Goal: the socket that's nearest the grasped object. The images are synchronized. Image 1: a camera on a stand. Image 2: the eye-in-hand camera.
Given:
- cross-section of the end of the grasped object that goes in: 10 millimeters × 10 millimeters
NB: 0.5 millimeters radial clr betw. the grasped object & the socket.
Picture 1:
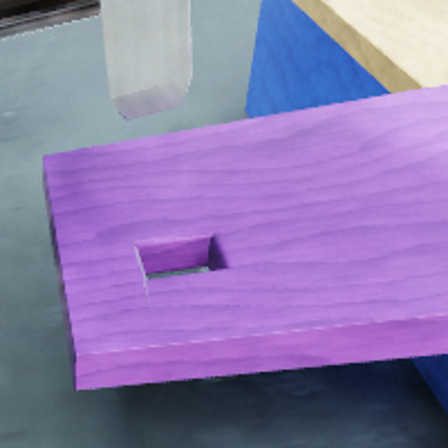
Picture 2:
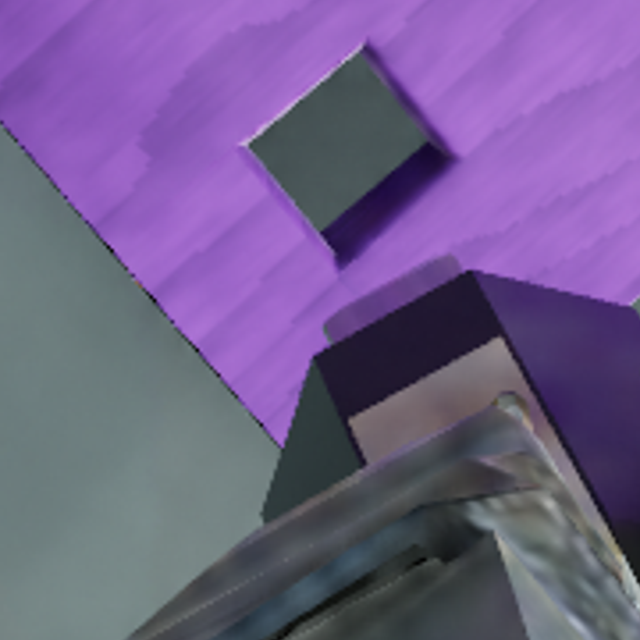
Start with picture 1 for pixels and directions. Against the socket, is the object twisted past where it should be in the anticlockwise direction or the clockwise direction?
clockwise
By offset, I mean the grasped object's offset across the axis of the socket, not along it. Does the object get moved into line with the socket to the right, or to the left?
right
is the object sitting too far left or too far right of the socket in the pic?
too far left
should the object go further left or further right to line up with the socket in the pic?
further right
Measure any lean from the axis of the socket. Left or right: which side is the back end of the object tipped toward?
Left
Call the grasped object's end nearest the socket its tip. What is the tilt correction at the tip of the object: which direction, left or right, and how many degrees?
Left, 9°
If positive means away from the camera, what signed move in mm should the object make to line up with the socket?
+2.7 mm
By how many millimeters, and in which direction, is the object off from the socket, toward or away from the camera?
2.7 mm toward the camera
